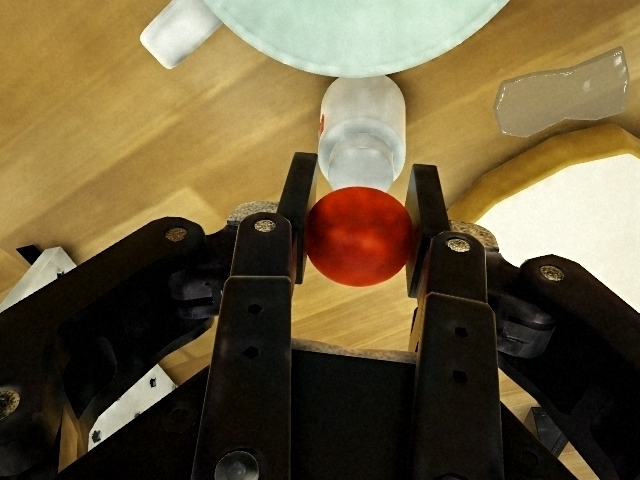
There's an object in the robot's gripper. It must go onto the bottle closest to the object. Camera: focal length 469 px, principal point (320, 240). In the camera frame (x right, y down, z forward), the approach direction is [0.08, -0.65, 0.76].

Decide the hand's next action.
Tilt the object's rear end 3 degrees away from the camera, pivoting on its leading end. Move the object 3 mm away from the camera. Then push it straight on.

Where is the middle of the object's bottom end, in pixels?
(358, 231)

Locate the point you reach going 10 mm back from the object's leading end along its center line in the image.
(357, 254)

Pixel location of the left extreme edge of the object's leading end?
(305, 229)

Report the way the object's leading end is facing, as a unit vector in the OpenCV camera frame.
[0.10, -0.61, 0.79]

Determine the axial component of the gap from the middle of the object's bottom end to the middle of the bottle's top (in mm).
32

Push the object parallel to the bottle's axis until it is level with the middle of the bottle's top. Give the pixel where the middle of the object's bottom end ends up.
(360, 170)

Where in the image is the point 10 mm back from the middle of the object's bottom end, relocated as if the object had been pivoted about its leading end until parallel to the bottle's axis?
(357, 255)

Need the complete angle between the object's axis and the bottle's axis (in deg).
3

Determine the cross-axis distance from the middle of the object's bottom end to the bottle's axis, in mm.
3
